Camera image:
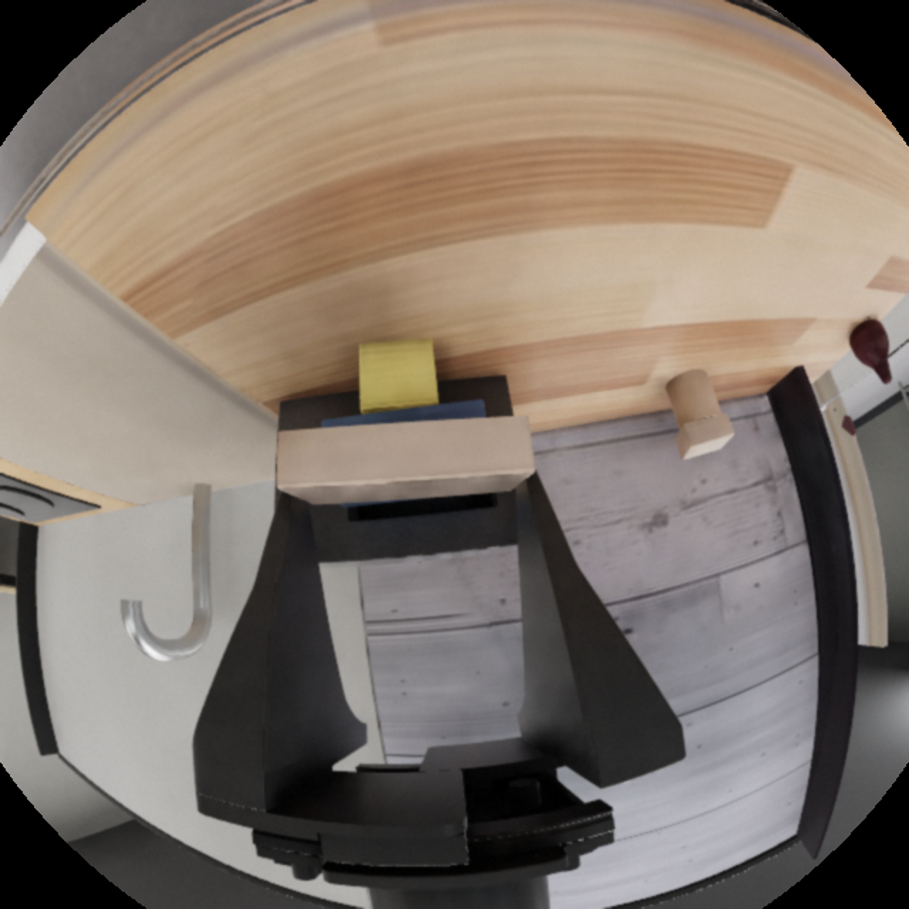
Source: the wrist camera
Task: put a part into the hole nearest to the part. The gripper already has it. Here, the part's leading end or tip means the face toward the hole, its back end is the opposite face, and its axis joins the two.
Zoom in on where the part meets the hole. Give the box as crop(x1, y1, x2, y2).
crop(230, 280, 560, 610)
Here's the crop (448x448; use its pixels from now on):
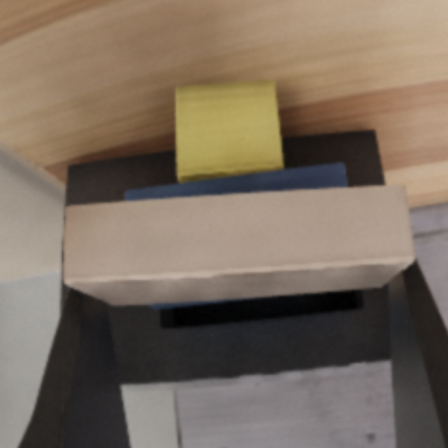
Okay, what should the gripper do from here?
Tilt the part's back end 3 degrees left and 5 degrees toward the top of the picture, pivoting on its leading end. Shift the part 3 mm toward the top of the picture. Then slide it straight in.
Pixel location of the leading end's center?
(243, 266)
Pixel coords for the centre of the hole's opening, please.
(259, 294)
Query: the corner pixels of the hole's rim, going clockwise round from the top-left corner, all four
(158, 279), (357, 259), (364, 308), (160, 329)
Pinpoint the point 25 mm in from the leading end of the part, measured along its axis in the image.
(235, 237)
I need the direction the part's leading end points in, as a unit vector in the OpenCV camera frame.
[-0.06, 0.25, 0.97]
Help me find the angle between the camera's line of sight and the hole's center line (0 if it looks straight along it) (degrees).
14 degrees
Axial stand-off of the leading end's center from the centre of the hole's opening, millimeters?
Hard to tell from nearly end-on: about 33 to 49 mm. A look from the side would settle it.
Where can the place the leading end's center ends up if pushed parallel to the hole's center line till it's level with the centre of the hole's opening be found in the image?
(260, 305)
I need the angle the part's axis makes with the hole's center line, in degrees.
6 degrees
